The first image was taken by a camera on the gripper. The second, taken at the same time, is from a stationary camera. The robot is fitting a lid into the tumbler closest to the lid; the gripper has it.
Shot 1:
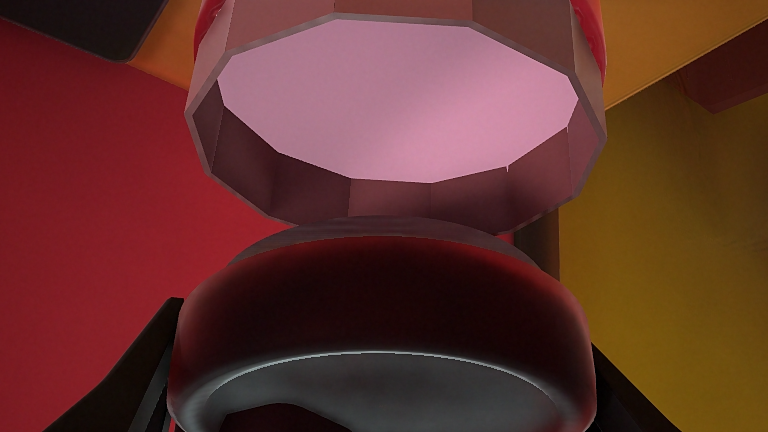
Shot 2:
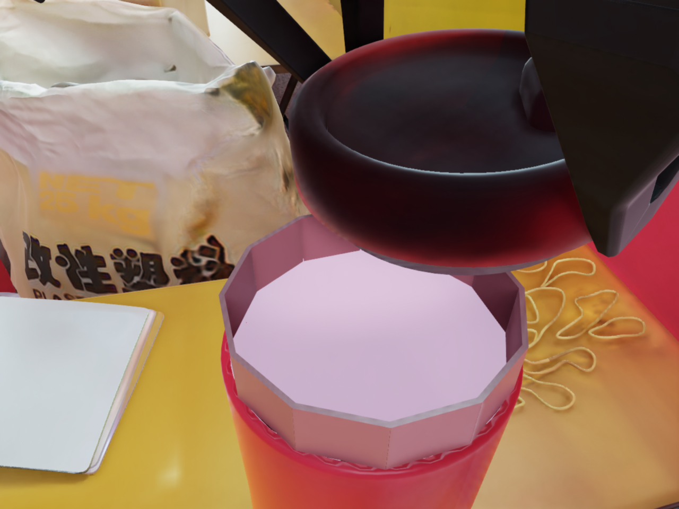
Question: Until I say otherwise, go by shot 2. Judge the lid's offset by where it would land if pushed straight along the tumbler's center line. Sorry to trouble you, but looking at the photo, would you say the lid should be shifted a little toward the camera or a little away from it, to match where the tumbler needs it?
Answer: toward
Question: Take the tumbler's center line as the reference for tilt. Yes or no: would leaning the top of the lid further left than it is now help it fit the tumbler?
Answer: no
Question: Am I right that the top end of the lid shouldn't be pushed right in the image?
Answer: No
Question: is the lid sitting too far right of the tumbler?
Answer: yes
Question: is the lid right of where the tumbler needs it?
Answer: yes
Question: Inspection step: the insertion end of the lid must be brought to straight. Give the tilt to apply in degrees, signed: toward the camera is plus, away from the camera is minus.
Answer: 4°
